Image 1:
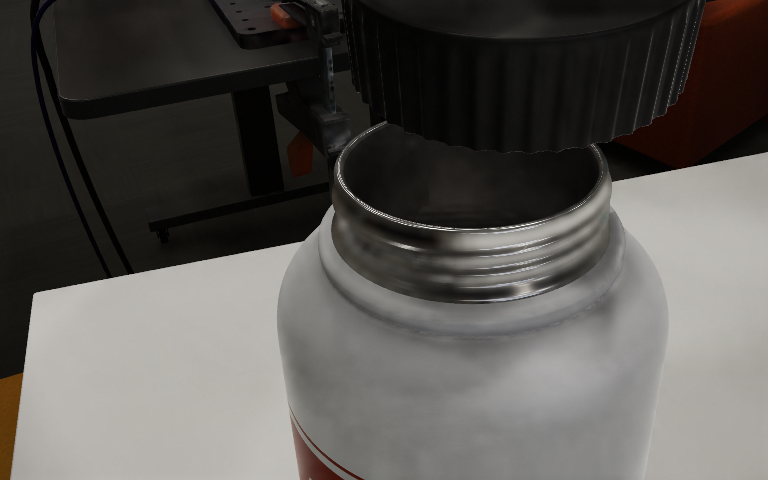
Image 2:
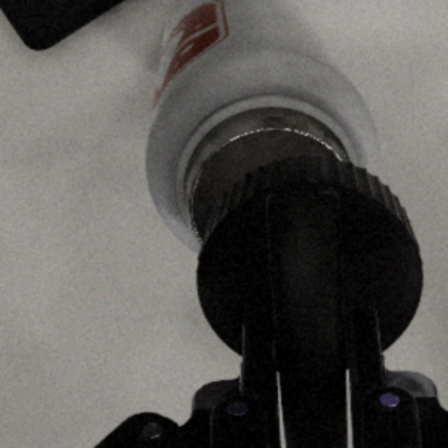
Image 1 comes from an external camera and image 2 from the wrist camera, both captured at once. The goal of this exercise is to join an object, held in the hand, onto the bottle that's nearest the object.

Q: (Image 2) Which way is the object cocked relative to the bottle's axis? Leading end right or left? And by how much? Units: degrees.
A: 7 deg right
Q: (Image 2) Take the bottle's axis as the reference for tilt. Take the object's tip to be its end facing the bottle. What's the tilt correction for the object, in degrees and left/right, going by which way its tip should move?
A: 7° left
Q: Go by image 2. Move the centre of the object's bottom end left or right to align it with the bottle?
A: left
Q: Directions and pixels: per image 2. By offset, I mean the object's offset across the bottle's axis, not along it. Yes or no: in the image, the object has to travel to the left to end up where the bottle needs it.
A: Yes
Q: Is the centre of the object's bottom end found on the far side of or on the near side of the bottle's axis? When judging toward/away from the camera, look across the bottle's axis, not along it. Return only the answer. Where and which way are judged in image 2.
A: far side
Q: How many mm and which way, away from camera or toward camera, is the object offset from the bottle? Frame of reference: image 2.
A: 9.8 mm away from the camera.
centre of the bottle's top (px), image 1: (469, 159)
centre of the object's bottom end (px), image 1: (514, 63)
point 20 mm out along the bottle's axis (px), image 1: (469, 69)
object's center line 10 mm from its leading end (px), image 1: (516, 18)
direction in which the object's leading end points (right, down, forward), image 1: [0.06, 0.77, 0.64]
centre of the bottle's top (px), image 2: (273, 206)
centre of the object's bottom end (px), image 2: (309, 250)
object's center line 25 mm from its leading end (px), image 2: (310, 292)
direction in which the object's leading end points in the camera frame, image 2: [0.00, -0.51, 0.86]
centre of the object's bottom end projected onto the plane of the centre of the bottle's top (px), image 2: (302, 225)
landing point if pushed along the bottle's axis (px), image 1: (511, 141)
